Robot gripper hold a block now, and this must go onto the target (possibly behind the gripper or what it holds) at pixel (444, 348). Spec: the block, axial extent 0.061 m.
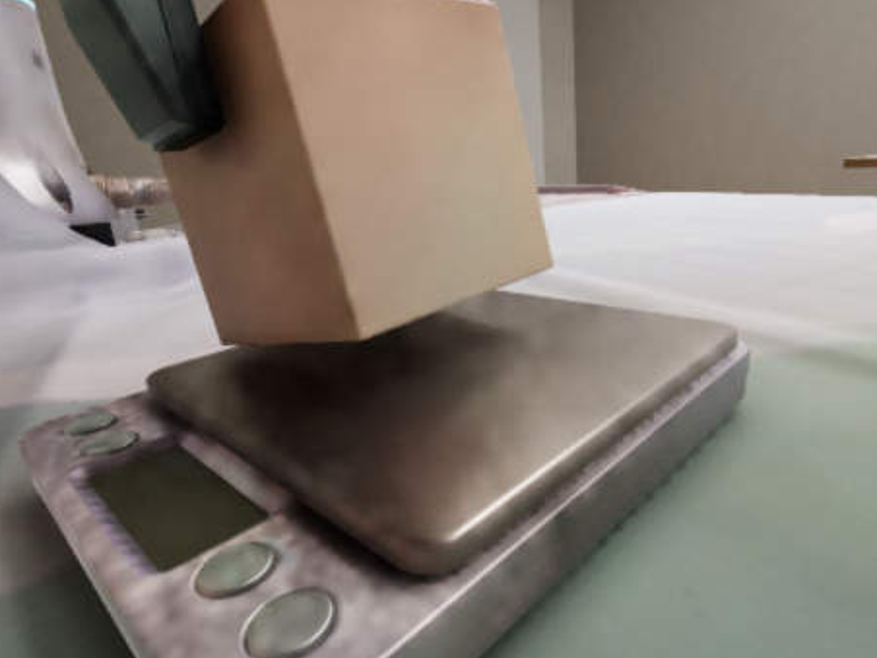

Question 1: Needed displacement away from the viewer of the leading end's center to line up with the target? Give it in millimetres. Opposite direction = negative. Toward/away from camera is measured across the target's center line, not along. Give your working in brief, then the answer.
Leading end at (388, 307), target at (444, 348)
Gap along the axis ≈ 8.2 mm
Pushed straight on, it lands at (391, 338)
Its miss has a component of 15.3 px away from the viewer
Scale that way ≈ 1.28 px/mm
Offset = 15.3 / 1.28 = 12.0 mm
So: -12.0
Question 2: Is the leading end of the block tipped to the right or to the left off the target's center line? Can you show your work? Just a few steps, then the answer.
Leading end at (388, 307)
50 mm back along its center line: (331, 96)
If it were straight, that would be at (361, 87)
The difference has a component of 32.6 px to the left
At about 4.54 px/mm, that's 32.6 / 4.54 = 7.2 mm
Its back end leans asin(7.2 / 50) = 8° that way, so its leading end points to the right
So: Right
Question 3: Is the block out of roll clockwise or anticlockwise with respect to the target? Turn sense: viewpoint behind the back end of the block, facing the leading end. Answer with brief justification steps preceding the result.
Across its leading end, its midline runs from (278, 344) to (468, 279)
Matched to the target, that would run from (276, 344) to (470, 278)
So it's rolled about 2° anticlockwise
So: Anticlockwise
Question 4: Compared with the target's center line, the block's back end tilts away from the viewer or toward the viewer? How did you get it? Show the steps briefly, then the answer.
If it were straight, the block would be seen about 76° from end-on
It's seen about 84° from end-on
Its back end leans 84 - 76 = 8° away from the viewer, so its leading end points toward the viewer
So: Away
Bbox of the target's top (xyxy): [133, 282, 748, 559]
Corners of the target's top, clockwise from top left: (133, 372), (450, 282), (748, 323), (426, 559)
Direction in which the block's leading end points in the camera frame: [0.23, 0.96, 0.18]
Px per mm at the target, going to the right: 4.3
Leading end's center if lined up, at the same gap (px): (441, 314)
